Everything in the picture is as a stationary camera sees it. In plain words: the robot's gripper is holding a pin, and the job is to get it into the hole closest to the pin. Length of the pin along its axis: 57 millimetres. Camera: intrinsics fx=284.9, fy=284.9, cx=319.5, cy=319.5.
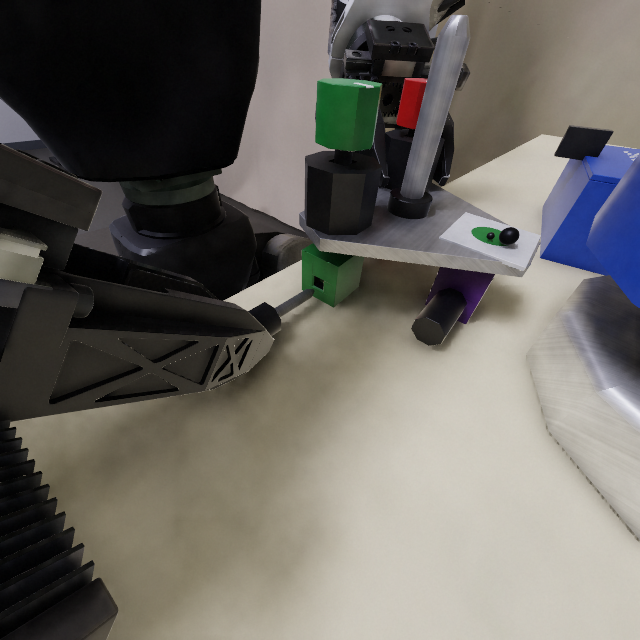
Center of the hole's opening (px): (318, 283)
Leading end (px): (313, 290)
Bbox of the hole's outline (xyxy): [313, 275, 323, 291]
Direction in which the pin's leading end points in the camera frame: [0.63, -0.46, 0.62]
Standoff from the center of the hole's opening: 3.4 mm
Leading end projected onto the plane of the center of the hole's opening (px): (317, 287)
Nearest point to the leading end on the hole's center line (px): (313, 286)

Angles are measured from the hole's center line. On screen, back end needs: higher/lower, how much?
Lower, 3°

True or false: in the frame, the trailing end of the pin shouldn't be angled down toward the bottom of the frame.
False

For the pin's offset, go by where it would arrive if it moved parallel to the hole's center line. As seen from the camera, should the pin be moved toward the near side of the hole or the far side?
near

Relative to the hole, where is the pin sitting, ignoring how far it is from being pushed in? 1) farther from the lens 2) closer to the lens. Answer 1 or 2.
1

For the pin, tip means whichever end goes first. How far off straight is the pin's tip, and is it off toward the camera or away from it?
3°, away from the camera

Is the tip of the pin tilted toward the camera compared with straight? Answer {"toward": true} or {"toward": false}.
{"toward": false}
